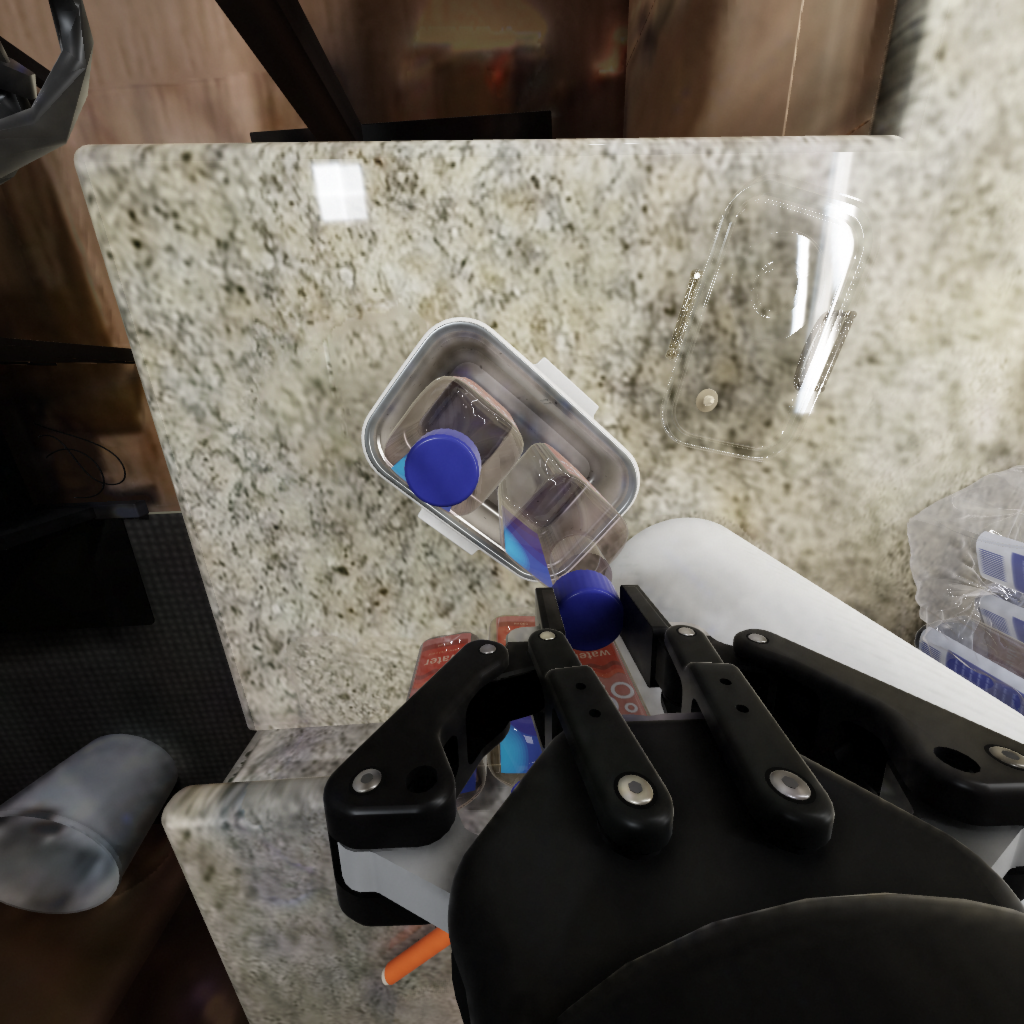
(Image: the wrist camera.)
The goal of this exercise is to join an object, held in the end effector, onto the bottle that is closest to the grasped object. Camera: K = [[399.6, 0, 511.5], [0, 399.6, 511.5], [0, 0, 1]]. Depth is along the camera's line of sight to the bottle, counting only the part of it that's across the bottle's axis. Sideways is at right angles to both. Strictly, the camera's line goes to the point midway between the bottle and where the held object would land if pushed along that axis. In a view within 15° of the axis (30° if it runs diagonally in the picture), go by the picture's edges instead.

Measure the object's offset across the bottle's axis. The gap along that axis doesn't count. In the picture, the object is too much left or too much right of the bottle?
Too much left
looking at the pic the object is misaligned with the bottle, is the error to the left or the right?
to the left
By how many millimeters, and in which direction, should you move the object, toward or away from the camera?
7.0 mm toward the camera
